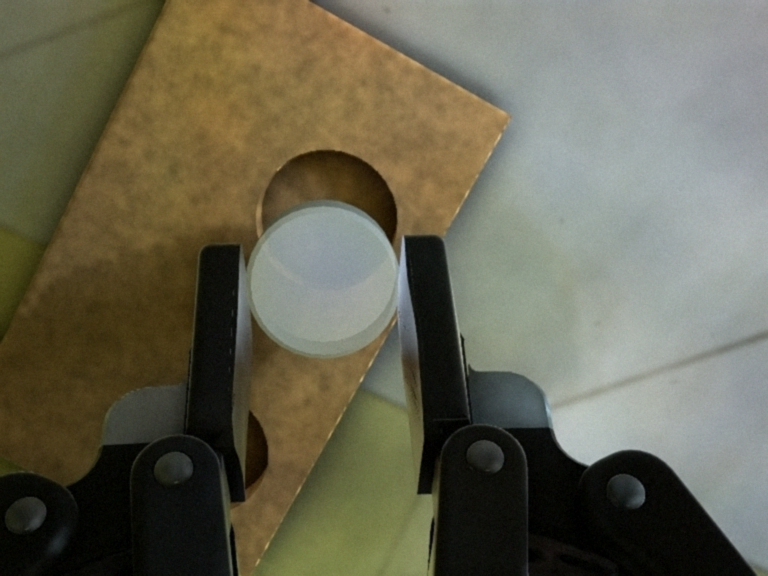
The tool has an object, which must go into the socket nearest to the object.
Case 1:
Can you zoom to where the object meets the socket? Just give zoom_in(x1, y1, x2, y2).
zoom_in(150, 50, 520, 420)
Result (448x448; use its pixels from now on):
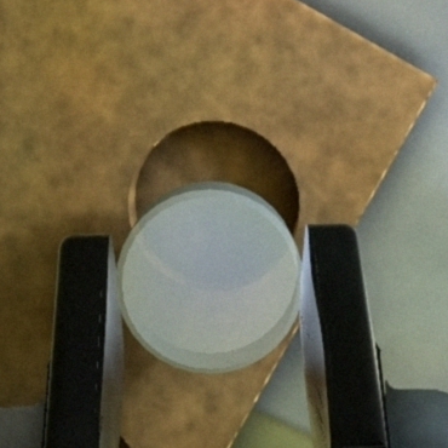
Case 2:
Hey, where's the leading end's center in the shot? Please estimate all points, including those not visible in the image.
(210, 268)
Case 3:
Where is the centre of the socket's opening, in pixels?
(214, 207)
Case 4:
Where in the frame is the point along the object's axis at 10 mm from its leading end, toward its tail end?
(210, 280)
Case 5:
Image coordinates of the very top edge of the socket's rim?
(212, 120)
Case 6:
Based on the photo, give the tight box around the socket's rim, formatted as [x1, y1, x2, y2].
[129, 121, 299, 290]
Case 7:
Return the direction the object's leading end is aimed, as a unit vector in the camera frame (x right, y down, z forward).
[-0.06, -0.19, 0.98]
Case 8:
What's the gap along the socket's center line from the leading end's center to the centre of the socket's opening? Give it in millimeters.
Can't tell exactly from nearly end-on: probably 4 to 23 mm. A look from the side would help.
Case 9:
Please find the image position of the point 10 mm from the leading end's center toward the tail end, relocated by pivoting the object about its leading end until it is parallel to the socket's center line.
(206, 280)
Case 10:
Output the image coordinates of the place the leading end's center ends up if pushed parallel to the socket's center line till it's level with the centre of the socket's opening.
(214, 257)
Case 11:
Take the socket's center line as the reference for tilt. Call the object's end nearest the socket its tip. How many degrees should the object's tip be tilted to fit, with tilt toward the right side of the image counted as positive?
3.6°
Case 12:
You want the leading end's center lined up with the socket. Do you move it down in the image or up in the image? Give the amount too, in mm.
up, 8.3 mm
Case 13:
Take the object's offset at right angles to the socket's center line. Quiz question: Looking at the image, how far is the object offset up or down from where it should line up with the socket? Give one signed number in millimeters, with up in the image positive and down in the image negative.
-8.3 mm
